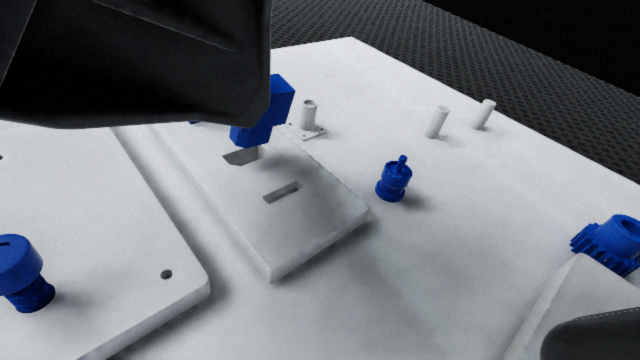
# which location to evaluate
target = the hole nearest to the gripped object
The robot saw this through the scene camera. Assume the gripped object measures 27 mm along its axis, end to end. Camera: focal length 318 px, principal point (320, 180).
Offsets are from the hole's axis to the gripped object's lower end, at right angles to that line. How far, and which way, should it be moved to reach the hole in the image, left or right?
2.2 mm left

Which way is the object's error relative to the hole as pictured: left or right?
Right

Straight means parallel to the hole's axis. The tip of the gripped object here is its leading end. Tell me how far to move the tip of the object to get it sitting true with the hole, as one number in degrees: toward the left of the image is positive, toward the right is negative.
-9°

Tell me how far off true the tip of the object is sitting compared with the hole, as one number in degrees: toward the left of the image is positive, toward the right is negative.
9°

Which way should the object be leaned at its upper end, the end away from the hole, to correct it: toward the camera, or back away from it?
Back away from it

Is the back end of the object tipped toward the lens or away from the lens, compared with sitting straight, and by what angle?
Toward the lens, 4°

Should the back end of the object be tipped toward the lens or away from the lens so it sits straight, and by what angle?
Away from the lens, 4°
